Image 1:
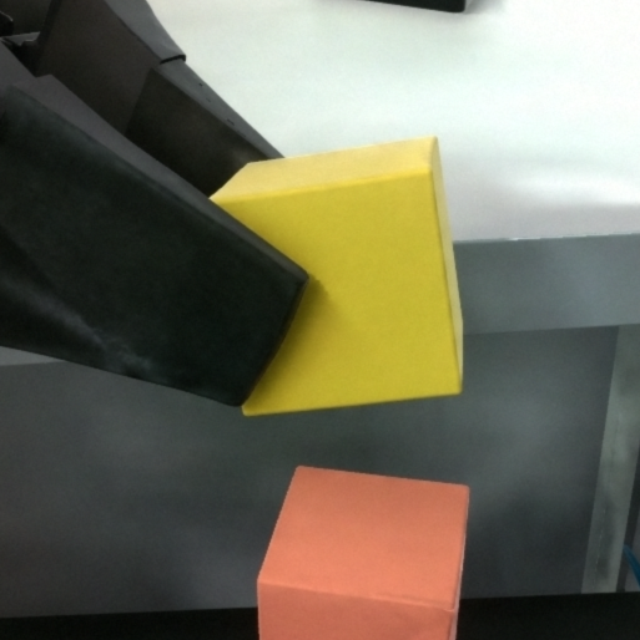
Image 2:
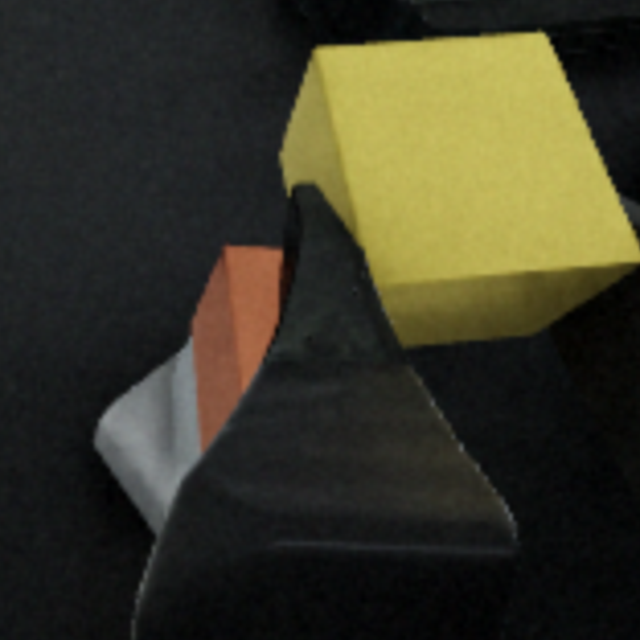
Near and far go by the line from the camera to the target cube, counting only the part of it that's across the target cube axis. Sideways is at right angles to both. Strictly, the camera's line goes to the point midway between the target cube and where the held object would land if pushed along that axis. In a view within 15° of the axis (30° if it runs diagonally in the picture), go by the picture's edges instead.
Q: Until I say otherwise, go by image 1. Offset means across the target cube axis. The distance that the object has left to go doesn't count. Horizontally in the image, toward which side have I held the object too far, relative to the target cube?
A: The left.
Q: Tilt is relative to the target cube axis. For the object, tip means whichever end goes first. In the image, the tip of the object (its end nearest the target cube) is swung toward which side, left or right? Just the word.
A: right
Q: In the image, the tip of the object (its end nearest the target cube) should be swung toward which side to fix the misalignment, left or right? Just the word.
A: left
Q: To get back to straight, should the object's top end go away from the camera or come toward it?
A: Toward
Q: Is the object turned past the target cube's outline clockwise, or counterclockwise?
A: counterclockwise
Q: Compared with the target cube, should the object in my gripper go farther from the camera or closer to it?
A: It should go farther from the camera.
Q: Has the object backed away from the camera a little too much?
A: No
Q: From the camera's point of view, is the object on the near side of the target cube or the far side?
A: The near side.
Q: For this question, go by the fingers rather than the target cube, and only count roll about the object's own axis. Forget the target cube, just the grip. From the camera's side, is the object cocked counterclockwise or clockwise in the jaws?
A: counterclockwise
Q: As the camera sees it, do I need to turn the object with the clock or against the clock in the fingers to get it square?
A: with
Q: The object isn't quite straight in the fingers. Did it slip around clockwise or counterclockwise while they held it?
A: It slipped around counterclockwise, 7.1 degrees.
